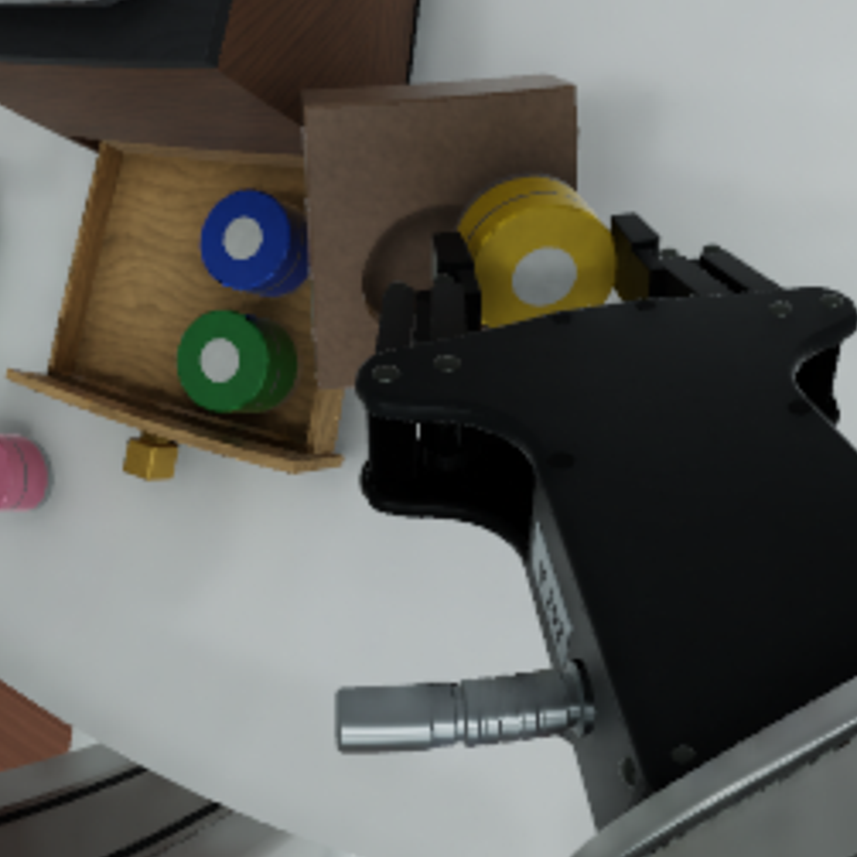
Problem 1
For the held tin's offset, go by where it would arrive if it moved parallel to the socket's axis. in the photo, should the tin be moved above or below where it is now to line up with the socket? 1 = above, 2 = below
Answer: 2
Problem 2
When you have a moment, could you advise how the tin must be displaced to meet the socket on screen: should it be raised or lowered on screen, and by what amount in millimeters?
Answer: Lowered, 12.4 mm
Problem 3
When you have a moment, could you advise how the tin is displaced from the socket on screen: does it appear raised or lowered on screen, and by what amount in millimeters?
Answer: Raised, 12.4 mm
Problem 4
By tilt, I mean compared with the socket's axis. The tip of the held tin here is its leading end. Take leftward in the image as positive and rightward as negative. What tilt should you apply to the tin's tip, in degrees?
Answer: 5°
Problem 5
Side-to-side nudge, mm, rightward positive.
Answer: -21.1 mm
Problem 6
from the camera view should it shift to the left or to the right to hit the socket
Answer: to the left
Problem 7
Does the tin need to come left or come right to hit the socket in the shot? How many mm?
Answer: Left, 21.1 mm
